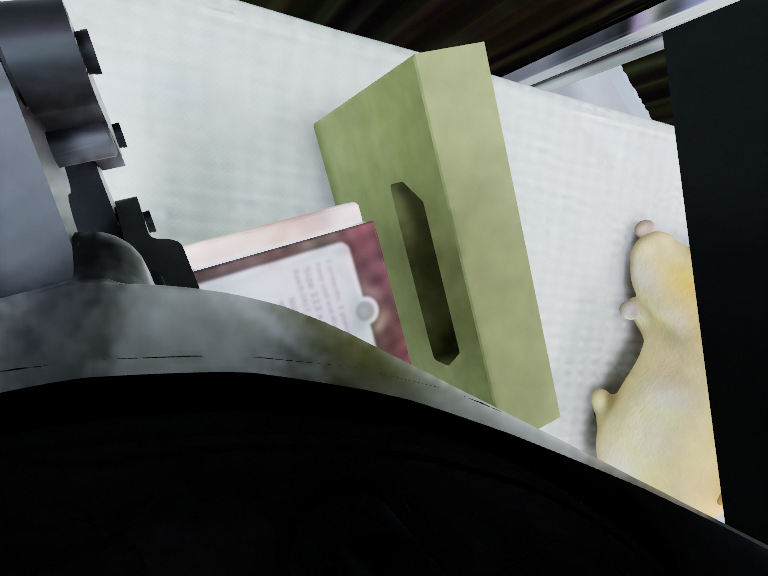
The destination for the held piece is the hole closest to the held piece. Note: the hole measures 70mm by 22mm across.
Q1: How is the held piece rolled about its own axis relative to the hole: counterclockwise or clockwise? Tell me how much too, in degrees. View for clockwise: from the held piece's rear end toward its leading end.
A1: 0°
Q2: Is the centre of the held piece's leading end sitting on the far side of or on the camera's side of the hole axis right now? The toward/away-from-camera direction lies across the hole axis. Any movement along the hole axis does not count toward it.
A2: far side
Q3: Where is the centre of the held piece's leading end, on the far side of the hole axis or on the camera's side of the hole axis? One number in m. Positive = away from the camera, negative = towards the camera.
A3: 0.0034
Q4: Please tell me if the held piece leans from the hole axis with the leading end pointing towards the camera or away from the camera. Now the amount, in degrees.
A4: away, 1°
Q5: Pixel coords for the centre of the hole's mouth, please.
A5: [426, 277]
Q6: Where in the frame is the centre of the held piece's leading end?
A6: [382, 296]
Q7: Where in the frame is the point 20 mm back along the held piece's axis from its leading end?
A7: [331, 314]
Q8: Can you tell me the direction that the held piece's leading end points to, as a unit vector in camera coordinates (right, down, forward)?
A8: [0.87, -0.31, 0.38]
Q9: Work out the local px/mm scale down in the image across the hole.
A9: 2.8
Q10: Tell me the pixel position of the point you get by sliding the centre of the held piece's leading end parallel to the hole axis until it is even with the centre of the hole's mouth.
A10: [423, 281]
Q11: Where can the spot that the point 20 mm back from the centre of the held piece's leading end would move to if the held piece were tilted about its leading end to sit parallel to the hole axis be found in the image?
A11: [331, 314]
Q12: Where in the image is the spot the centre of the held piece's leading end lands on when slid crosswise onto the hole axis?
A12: [384, 292]
